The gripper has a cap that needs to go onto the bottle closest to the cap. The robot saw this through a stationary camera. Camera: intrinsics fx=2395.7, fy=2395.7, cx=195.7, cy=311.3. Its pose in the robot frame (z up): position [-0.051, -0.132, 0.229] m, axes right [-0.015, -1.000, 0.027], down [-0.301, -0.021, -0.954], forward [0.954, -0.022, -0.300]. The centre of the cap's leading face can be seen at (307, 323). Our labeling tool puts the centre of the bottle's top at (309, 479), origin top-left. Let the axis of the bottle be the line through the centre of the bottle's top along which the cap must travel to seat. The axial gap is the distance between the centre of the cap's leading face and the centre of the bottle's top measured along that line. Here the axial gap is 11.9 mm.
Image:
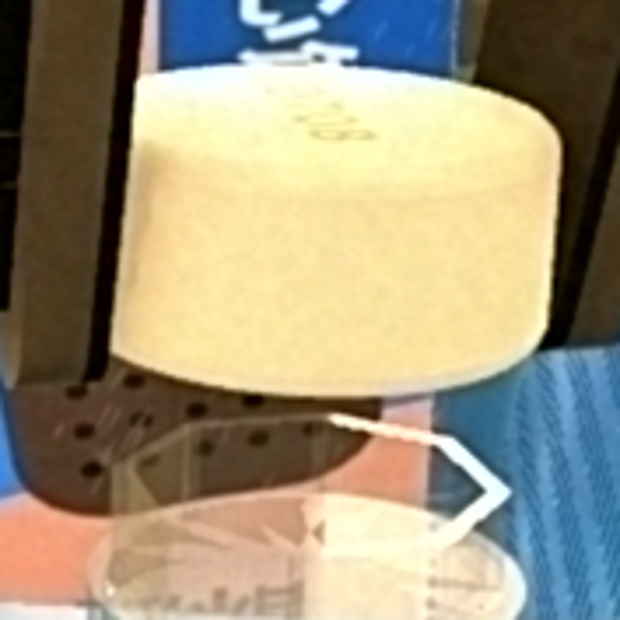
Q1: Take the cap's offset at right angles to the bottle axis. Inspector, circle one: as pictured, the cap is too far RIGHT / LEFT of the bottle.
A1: Left

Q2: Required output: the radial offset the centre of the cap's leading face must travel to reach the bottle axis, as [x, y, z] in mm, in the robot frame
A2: [-2.3, -0.5, 0.0]

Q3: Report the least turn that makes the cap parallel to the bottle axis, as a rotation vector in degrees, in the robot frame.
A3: [0, 0, 0]

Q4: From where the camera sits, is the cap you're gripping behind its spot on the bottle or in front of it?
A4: Behind

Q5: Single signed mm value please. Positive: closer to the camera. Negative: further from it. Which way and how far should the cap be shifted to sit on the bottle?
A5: 2.3

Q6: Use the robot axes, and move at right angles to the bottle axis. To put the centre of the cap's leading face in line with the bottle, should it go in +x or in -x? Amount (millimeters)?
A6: -x, 2.3 mm

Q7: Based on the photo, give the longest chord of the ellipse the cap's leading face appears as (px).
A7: 470 px

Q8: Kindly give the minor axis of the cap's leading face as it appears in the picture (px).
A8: 146 px

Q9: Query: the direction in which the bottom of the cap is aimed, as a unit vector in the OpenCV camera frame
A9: [-0.03, 0.95, 0.31]

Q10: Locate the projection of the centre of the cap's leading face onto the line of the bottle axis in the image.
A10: (316, 333)

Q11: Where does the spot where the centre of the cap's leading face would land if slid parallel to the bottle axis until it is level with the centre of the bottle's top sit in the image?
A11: (301, 468)

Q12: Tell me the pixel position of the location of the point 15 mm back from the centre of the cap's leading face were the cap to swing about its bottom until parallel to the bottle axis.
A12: (315, 131)
